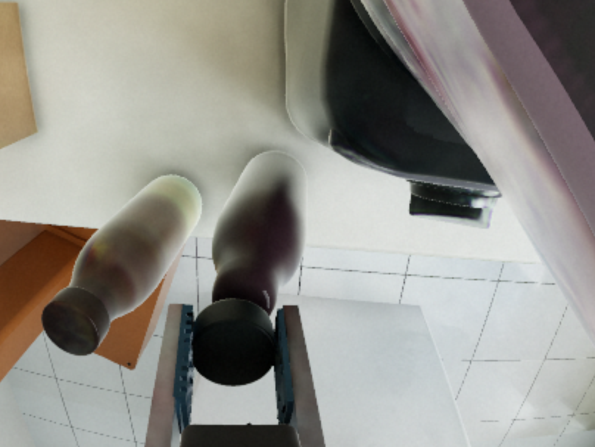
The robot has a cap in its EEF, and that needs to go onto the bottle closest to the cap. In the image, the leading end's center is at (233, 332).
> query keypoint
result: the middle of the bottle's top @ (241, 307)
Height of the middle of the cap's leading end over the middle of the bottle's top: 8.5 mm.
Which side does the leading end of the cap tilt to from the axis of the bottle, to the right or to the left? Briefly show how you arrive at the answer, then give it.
Leading end at (233, 332)
10 mm back along its center line: (233, 347)
If it were straight, that would be at (228, 347)
The difference has a component of 4.4 px to the right
At about 2.7 px/mm, that's 4.4 / 2.7 = 1.6 mm
Its tail end leans asin(1.6 / 10) = 9° that way, so its leading end points to the left
So: left
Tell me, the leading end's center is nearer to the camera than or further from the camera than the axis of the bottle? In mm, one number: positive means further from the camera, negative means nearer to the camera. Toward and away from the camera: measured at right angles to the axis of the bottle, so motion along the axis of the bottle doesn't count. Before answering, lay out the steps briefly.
Leading end at (233, 332), bottle at (241, 307)
Gap along the axis ≈ 8.5 mm
Pushed straight on, it lands at (236, 319)
Its miss has a component of 13.7 px further from the camera
Scale that way ≈ 2.02 px/mm
Offset = 13.7 / 2.02 = 6.8 mm
So: 6.8
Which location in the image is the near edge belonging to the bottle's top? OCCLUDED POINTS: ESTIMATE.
(247, 284)
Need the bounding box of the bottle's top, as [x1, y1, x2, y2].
[215, 283, 268, 328]
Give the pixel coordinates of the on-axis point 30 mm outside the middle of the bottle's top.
(228, 354)
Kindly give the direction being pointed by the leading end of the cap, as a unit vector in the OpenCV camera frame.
[-0.04, -0.38, 0.92]
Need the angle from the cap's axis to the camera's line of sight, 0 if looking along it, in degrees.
36
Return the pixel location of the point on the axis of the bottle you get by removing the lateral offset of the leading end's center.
(238, 319)
